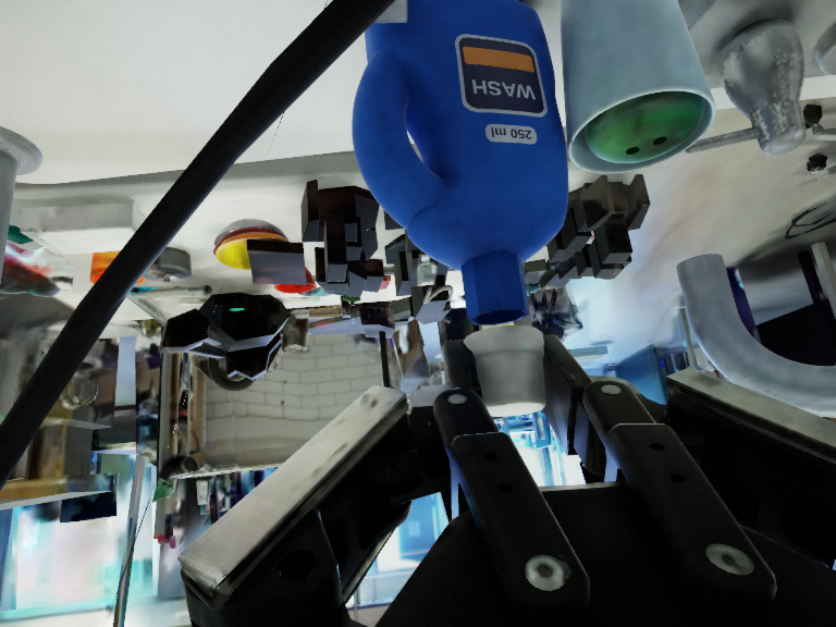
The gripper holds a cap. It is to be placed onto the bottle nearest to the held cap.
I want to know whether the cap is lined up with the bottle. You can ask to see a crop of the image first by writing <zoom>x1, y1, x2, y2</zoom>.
<zoom>430, 300, 570, 440</zoom>
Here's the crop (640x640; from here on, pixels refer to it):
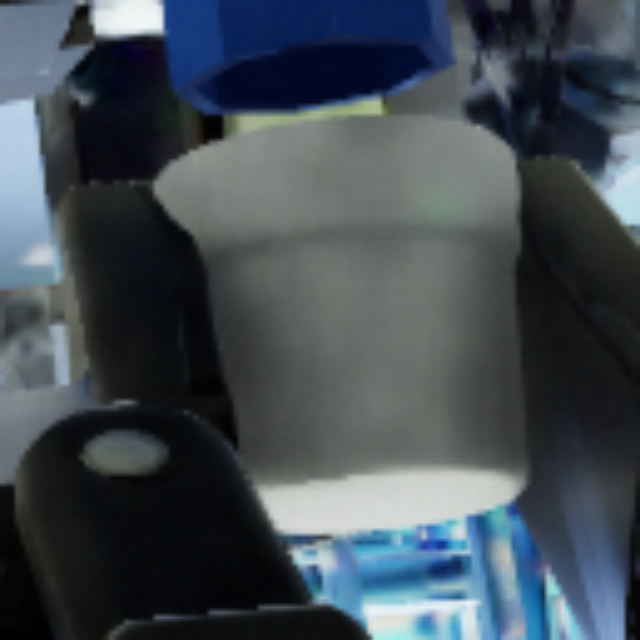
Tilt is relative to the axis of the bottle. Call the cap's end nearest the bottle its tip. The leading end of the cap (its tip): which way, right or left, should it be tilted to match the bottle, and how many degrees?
Left, 1.7°
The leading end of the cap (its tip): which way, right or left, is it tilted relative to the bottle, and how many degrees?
Right, 1.7°
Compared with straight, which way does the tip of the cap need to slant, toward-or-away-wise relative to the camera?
Toward the camera
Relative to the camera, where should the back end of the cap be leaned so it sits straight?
Away from the camera
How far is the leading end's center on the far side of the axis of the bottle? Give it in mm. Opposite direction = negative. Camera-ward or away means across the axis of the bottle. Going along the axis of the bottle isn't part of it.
-0.1
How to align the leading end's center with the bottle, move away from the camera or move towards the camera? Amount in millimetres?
Away, 0.1 mm
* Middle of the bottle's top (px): (314, 77)
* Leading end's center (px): (330, 176)
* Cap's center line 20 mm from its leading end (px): (362, 460)
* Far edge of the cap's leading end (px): (337, 229)
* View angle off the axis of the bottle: 75.5°
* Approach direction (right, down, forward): [-0.10, -0.96, 0.28]
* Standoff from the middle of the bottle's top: 7.3 mm
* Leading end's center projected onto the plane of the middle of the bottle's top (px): (315, 76)
